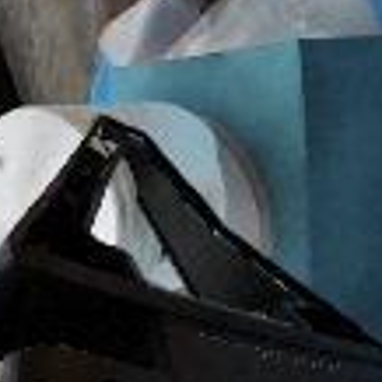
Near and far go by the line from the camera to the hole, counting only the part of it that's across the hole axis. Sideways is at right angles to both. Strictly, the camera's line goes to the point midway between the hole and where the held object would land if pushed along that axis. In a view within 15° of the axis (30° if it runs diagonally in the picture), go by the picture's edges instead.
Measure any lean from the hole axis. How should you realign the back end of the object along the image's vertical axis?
Tilt it up
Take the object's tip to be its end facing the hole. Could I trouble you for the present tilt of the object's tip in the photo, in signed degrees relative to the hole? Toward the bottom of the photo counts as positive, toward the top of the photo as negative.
-2.0°
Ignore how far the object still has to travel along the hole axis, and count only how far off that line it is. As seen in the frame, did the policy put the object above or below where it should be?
Above
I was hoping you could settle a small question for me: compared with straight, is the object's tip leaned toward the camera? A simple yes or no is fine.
No
